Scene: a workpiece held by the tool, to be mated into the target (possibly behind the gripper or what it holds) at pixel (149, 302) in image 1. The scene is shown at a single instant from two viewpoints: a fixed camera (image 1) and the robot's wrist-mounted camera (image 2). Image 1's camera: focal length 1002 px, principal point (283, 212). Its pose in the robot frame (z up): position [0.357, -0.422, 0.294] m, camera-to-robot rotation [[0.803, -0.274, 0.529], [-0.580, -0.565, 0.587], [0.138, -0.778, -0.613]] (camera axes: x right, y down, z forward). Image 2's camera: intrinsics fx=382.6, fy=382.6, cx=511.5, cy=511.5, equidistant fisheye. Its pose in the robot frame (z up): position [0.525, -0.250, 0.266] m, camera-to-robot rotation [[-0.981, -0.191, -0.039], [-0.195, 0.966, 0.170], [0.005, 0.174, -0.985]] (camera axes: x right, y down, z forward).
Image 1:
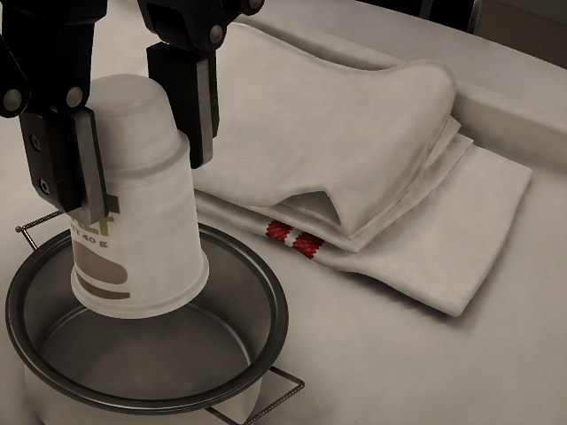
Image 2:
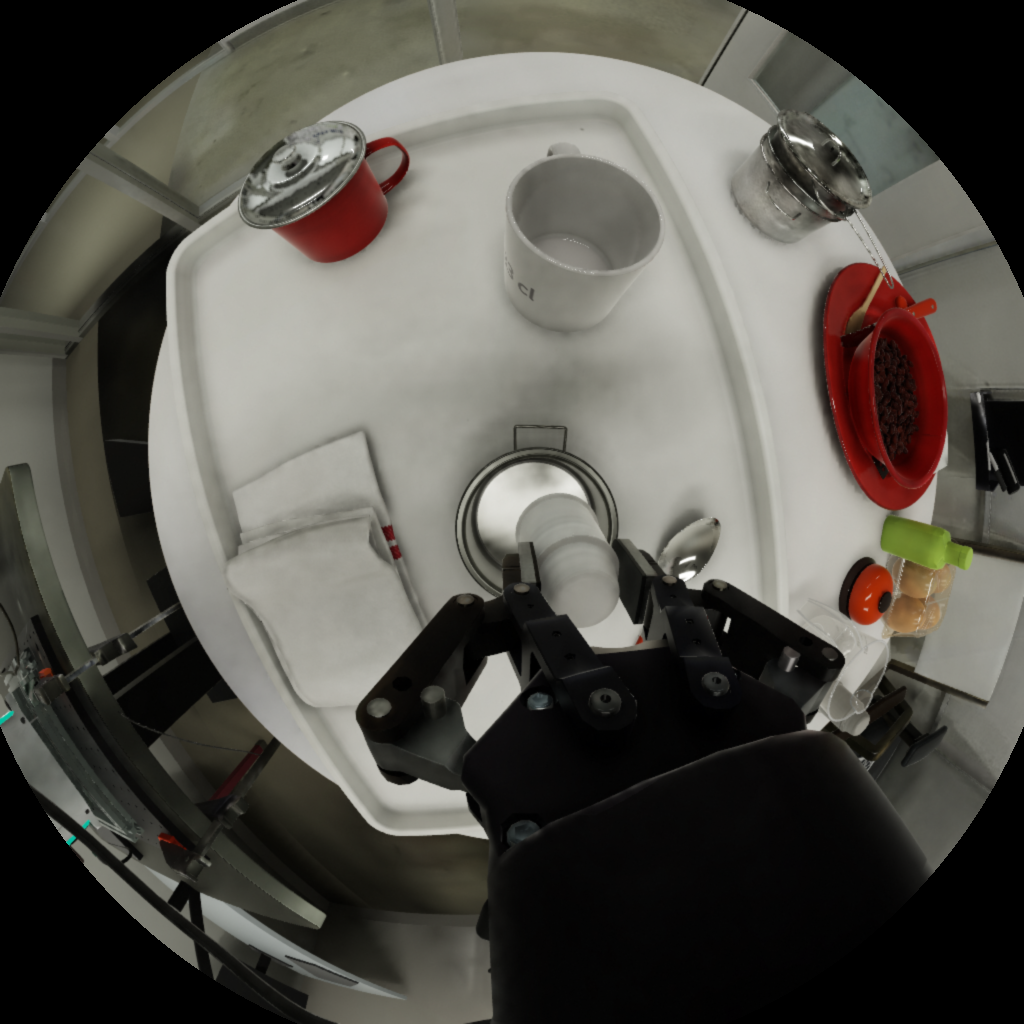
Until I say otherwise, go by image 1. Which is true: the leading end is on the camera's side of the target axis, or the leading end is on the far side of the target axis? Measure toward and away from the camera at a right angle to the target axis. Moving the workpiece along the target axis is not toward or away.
camera's side
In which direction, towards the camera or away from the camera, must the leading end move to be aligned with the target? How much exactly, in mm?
8.4 mm away
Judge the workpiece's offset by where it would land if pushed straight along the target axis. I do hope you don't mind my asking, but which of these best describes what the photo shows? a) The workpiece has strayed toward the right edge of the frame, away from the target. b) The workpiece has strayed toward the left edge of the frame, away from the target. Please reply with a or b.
b
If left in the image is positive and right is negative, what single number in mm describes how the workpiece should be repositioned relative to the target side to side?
-3.8 mm
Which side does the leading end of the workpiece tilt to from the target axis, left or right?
right
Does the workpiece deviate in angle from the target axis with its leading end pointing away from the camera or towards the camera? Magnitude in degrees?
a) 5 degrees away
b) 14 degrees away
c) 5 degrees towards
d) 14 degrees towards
c
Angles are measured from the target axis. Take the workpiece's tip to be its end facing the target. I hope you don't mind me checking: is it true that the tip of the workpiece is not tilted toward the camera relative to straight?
No
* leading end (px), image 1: (140, 275)
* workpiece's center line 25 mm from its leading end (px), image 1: (133, 213)
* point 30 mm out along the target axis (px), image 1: (154, 238)
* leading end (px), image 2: (557, 532)
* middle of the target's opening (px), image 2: (538, 530)
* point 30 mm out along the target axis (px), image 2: (543, 543)
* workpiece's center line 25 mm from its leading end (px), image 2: (565, 552)
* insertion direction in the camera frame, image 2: [-0.01, -0.17, 0.98]
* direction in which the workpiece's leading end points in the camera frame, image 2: [-0.06, -0.34, 0.94]
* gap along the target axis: 20.3 mm
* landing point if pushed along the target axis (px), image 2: (553, 525)
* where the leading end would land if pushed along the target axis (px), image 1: (137, 318)
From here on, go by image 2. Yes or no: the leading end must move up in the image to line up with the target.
no
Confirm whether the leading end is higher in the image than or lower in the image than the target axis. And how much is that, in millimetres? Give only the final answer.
3.5 mm higher
